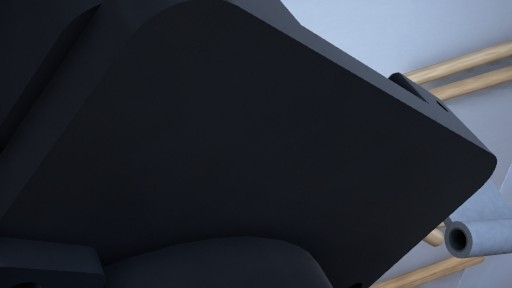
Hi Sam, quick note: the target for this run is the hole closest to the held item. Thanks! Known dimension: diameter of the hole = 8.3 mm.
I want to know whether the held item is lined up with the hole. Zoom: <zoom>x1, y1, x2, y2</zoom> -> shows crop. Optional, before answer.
<zoom>390, 180, 490, 280</zoom>
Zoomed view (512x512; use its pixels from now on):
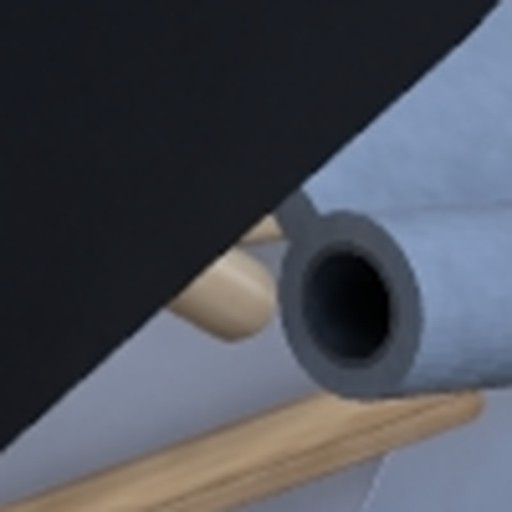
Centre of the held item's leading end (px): (244, 304)
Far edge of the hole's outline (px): (307, 309)
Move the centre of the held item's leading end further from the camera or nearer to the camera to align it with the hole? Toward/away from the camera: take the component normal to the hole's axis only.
Nearer
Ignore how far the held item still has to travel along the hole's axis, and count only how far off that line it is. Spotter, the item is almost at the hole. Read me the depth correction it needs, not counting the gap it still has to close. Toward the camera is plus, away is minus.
+6.7 mm
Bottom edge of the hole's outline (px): (356, 360)
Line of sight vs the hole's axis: 44°
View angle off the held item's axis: 39°
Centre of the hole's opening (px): (348, 305)
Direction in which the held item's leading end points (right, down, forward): [0.74, 0.43, 0.52]
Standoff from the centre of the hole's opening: 4.2 mm
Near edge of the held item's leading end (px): (283, 304)
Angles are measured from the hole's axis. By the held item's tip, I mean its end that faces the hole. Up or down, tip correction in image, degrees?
Up 22°
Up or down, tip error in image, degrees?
Down 22°
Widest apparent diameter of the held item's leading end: 88 px
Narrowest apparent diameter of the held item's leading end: 72 px
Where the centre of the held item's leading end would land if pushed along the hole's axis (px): (283, 301)
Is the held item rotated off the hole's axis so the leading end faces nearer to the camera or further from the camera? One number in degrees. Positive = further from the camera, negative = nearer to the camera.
13
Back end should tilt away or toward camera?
away
